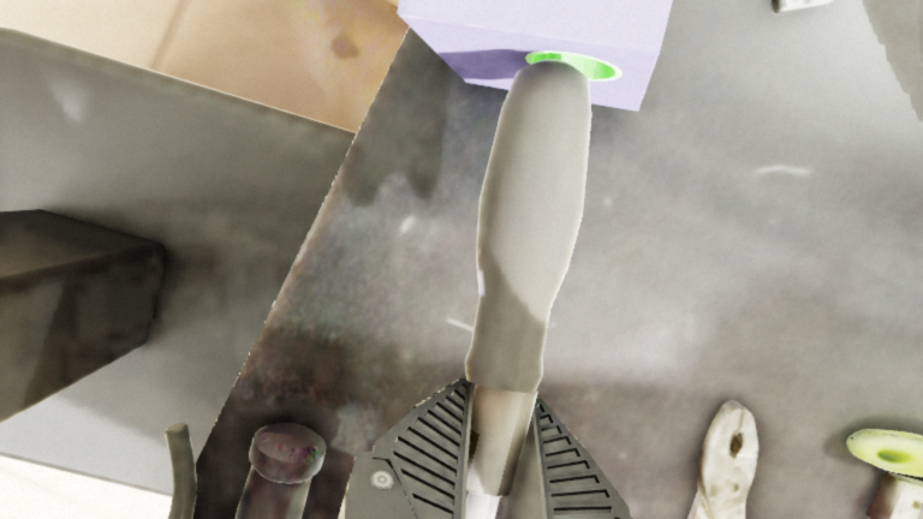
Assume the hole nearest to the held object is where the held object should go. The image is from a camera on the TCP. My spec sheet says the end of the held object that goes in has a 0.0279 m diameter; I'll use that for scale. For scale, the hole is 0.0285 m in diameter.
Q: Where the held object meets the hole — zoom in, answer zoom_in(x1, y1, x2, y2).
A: zoom_in(340, 0, 720, 380)
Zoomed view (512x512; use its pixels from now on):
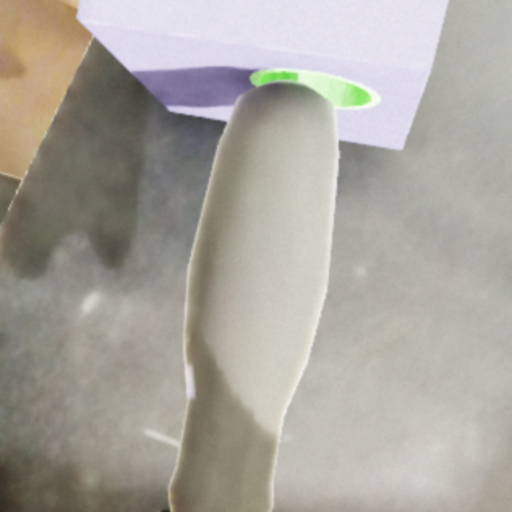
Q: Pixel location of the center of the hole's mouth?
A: [314, 90]
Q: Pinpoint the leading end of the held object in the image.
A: [290, 92]
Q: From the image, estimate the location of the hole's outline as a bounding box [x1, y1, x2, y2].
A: [257, 71, 371, 106]
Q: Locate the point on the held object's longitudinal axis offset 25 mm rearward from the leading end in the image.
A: [270, 188]
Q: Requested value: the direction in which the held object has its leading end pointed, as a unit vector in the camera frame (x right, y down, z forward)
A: [0.21, -0.97, 0.10]
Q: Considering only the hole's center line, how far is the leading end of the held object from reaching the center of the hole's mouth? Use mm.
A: 2.2 mm
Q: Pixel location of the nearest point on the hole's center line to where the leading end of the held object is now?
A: [312, 99]
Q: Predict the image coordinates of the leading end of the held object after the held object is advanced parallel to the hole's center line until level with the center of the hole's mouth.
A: [292, 83]
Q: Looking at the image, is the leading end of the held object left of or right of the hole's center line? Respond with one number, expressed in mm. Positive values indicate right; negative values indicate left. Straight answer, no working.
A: -5.6
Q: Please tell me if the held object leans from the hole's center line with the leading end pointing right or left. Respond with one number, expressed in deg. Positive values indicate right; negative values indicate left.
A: -1.4
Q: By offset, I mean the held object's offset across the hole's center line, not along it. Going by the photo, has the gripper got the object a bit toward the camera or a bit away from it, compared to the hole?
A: A bit toward the camera, 2.4 mm.
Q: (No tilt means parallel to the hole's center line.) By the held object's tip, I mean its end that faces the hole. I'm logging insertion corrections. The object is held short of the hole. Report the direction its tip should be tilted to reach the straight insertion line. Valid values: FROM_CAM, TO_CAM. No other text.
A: TO_CAM
